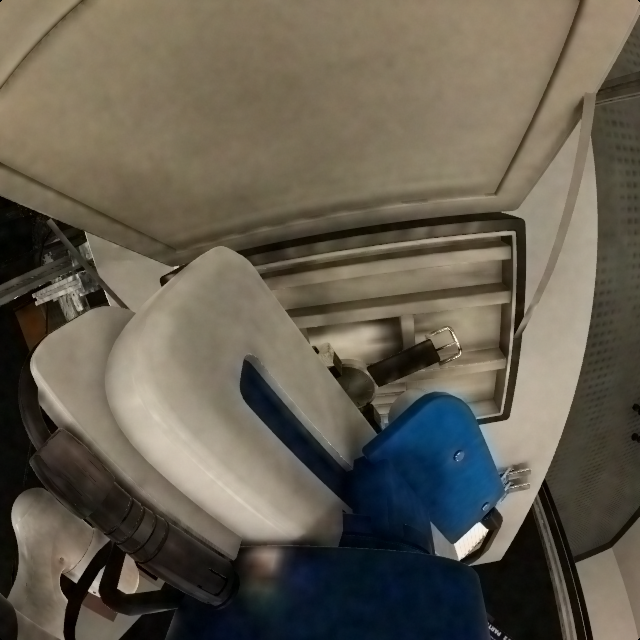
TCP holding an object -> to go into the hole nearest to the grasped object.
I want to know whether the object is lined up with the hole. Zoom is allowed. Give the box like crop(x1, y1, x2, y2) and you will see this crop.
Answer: crop(230, 260, 410, 440)
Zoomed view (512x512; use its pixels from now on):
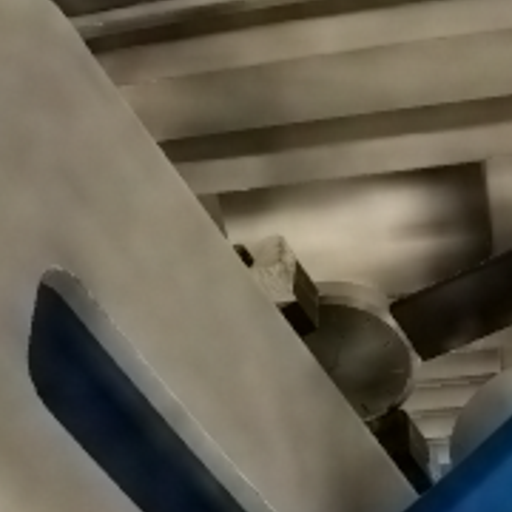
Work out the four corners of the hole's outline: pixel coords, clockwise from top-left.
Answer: (194, 195), (484, 160), (499, 321), (233, 346)
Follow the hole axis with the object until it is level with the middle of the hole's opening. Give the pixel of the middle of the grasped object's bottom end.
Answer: (347, 268)
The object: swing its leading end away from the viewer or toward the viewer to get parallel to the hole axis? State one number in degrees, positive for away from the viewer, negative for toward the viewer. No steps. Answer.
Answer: 1
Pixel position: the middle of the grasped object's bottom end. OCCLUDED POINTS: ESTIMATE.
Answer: (338, 344)
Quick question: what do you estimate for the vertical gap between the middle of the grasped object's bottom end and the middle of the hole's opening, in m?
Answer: 0.0313
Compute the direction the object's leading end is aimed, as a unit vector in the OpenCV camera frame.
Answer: [0.19, -0.43, 0.88]
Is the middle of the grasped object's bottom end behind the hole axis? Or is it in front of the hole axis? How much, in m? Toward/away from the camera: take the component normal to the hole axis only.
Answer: 0.0021 m behind
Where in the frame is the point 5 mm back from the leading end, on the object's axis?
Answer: (336, 358)
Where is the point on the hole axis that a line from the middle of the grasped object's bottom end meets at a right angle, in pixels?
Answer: (342, 336)
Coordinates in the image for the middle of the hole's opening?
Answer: (351, 260)
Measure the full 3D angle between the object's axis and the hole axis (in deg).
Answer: 3
